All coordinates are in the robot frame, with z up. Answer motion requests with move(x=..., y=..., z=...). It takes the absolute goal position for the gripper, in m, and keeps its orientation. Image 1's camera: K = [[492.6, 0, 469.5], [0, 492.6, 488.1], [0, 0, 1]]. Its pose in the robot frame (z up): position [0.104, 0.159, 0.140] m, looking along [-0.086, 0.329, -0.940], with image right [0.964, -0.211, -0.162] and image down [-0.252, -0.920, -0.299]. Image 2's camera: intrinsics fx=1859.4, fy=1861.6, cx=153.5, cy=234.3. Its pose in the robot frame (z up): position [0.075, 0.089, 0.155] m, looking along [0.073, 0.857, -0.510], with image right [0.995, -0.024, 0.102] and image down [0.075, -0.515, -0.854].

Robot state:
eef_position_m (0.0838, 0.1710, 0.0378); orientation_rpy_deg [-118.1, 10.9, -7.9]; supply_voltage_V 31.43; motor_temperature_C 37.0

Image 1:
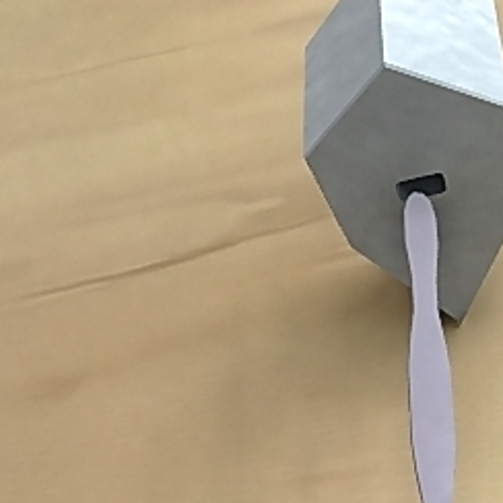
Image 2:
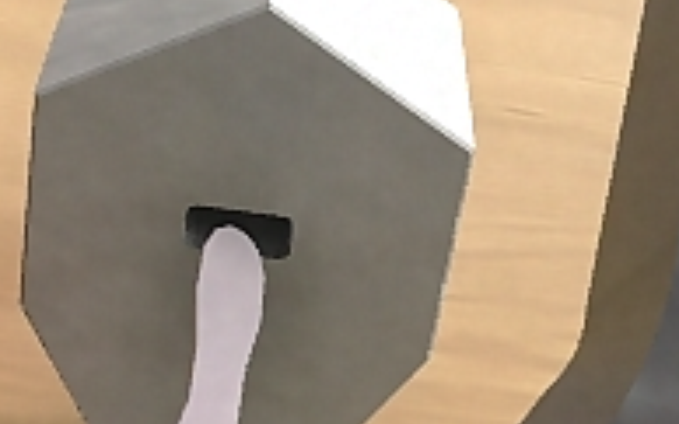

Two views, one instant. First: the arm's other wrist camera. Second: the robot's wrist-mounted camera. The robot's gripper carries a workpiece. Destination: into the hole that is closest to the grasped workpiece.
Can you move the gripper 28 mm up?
move(x=0.0838, y=0.1710, z=0.0658)
